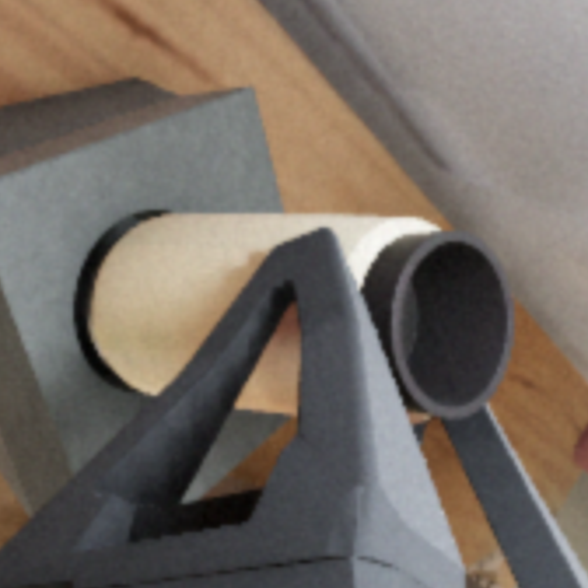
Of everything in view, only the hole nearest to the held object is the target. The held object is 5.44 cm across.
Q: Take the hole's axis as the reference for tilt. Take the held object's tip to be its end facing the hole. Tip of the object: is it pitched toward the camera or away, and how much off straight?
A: Away, 11°
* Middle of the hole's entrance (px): x=154, y=301
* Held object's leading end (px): x=168, y=304
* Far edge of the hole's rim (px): x=220, y=311
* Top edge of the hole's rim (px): x=170, y=211
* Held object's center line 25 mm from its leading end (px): x=210, y=306
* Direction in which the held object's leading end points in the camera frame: [-0.62, 0.05, 0.78]
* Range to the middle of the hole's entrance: 23.9 cm
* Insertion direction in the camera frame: [-0.75, -0.03, 0.66]
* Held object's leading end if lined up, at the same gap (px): x=171, y=303
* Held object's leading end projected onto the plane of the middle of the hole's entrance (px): x=151, y=301
